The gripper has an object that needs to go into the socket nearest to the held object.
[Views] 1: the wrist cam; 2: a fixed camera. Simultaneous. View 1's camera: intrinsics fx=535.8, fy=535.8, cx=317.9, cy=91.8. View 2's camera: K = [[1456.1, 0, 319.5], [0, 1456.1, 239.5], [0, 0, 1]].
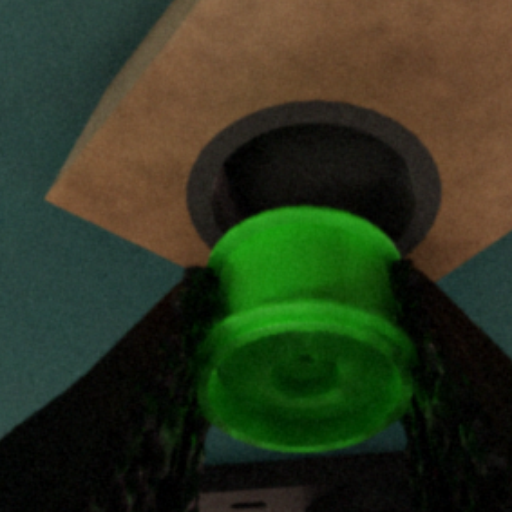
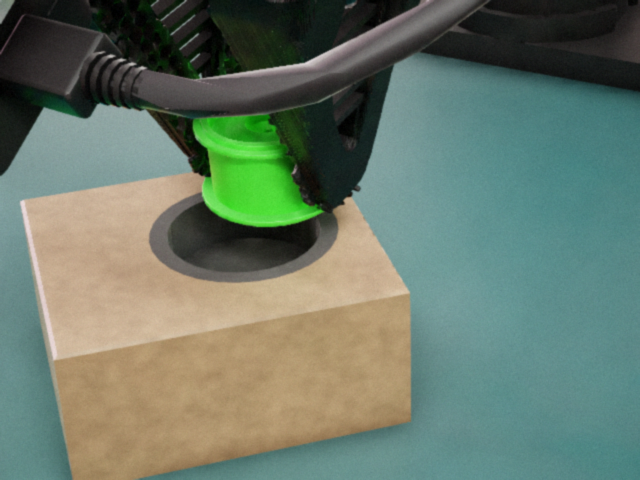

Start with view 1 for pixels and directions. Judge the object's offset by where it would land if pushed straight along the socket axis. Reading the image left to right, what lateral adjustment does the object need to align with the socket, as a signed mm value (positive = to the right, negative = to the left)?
+2 mm
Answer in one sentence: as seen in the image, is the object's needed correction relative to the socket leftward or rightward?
Its needed correction is rightward.
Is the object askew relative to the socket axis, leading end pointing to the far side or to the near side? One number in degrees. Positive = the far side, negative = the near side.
4
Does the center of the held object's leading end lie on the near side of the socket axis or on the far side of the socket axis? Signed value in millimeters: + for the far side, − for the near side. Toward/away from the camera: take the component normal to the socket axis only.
11
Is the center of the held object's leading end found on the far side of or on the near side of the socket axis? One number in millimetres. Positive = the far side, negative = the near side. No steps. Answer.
11
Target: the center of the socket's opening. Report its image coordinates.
(314, 205)
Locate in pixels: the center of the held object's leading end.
(304, 273)
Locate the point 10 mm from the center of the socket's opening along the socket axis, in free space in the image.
(315, 250)
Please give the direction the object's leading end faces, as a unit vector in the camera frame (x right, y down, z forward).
[-0.03, -0.49, 0.87]
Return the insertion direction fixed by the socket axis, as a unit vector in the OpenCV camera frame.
[-0.02, -0.55, 0.84]
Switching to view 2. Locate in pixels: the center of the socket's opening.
(243, 230)
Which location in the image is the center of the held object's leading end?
(275, 190)
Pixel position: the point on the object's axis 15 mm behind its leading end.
(269, 136)
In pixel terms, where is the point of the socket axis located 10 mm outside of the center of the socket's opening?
(241, 193)
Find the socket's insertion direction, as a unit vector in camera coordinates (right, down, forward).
[0.04, 0.85, 0.52]
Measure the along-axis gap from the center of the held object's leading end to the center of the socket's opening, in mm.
6
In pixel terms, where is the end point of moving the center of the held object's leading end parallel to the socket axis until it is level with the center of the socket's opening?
(276, 212)
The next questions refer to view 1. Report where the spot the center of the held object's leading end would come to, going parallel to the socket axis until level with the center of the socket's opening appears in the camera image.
(304, 246)
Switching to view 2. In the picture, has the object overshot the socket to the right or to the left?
It has overshot to the right.
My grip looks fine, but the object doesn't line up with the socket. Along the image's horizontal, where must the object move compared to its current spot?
To the left of it.
